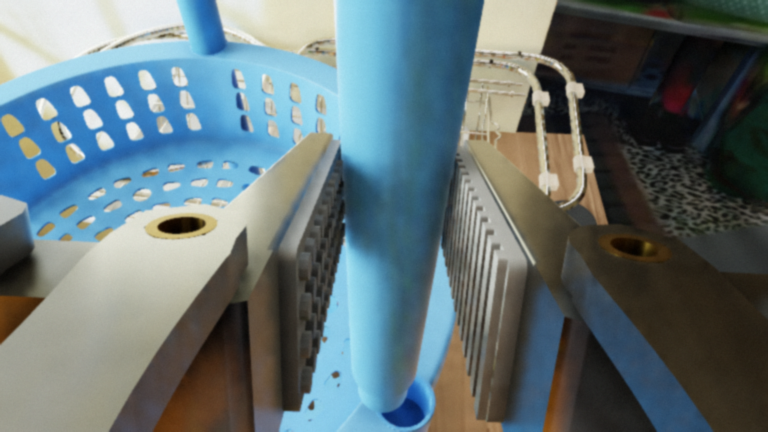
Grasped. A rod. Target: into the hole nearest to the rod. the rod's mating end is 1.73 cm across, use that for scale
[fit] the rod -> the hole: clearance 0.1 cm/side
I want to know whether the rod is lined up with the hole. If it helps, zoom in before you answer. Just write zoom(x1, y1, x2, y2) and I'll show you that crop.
zoom(310, 270, 460, 420)
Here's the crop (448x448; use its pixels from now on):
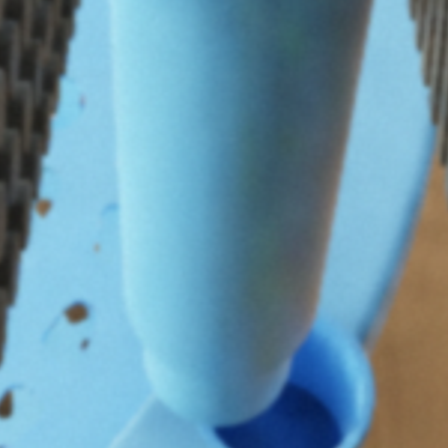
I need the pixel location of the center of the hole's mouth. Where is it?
(281, 386)
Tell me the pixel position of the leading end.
(217, 355)
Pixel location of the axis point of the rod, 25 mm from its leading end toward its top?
(223, 260)
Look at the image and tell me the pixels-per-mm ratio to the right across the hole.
8.2
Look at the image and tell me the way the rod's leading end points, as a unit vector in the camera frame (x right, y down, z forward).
[-0.03, 0.65, 0.76]
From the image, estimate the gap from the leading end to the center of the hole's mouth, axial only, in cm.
0.9
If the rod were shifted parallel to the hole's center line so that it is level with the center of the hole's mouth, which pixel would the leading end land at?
(216, 381)
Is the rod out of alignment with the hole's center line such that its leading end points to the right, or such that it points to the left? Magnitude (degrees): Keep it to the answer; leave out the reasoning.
1° left
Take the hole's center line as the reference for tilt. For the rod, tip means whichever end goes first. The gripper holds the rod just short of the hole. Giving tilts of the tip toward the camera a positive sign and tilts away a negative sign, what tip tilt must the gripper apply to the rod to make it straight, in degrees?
-3°
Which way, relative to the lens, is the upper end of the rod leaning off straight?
Away from the lens
